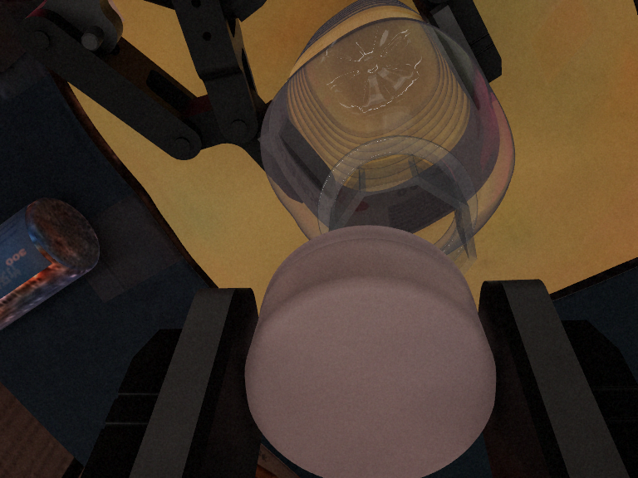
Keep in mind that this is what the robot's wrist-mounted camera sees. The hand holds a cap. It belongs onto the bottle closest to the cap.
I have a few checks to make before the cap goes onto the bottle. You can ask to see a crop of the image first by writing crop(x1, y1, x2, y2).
crop(180, 90, 510, 420)
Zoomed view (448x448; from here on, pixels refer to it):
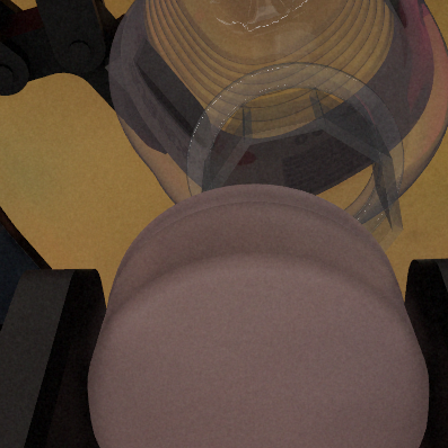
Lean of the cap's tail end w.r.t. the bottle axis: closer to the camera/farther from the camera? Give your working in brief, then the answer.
Leading end at (253, 316)
10 mm back along its center line: (254, 369)
If it were straight, that would be at (255, 371)
The difference has a component of 2.4 px closer to the camera
At about 8.22 px/mm, that's 2.4 / 8.22 = 0.3 mm
Its tail end leans asin(0.3 / 10) = 2° that way, so its leading end points farther from the camera
=> Closer
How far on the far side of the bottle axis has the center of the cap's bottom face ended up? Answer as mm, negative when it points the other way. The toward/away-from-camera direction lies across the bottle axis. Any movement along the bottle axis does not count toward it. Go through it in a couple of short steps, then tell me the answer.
Leading end at (253, 316), bottle at (302, 214)
Gap along the axis ≈ 18.5 mm
Pushed straight on, it lands at (251, 239)
Its miss has a component of 20.4 px farther from the camera
Scale that way ≈ 6.78 px/mm
Offset = 20.4 / 6.78 = 3.0 mm
=> 3.0
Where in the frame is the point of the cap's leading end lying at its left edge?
(112, 327)
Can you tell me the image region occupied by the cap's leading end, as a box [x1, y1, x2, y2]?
[110, 183, 399, 430]
